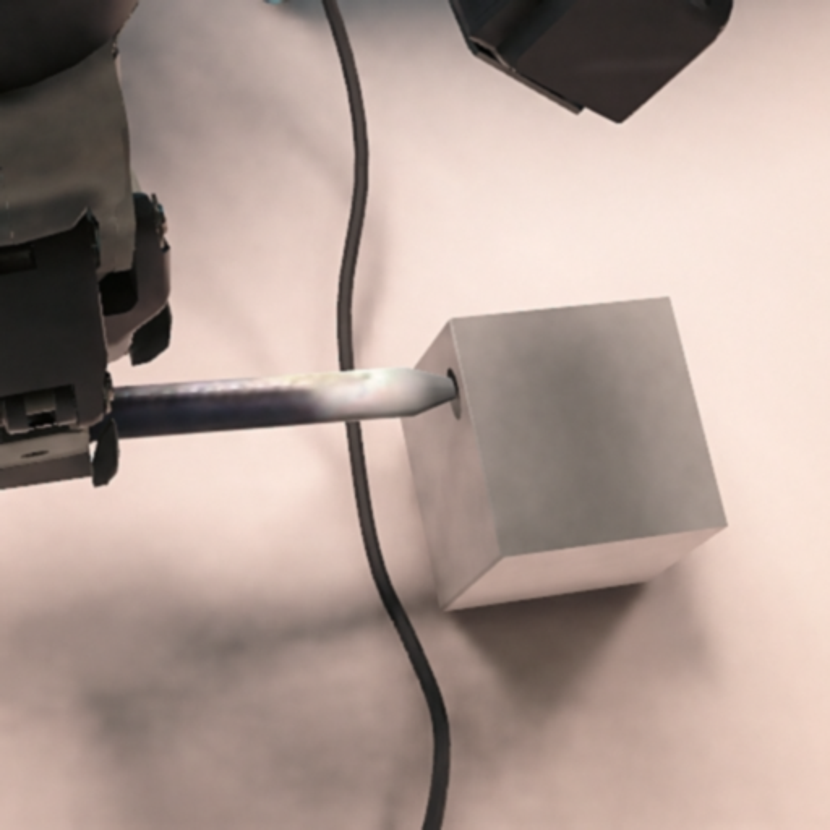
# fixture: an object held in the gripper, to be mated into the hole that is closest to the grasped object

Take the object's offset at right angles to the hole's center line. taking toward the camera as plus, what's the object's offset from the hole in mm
+6.4 mm

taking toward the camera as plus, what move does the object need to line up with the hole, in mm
-6.4 mm

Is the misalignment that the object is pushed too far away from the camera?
No

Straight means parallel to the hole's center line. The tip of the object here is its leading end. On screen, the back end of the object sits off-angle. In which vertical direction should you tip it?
Down

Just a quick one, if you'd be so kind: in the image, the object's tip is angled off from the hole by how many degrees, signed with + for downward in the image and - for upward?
+2°

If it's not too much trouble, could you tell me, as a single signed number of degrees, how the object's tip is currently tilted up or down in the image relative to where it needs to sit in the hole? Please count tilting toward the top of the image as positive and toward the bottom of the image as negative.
-2°

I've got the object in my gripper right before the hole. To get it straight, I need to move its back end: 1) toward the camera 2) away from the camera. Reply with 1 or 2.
2

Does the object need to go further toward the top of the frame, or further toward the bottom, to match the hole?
Further toward the bottom

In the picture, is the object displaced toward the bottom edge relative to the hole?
No

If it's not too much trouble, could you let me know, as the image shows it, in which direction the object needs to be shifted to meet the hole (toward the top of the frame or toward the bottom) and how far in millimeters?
Toward the bottom of the frame, 1.2 mm
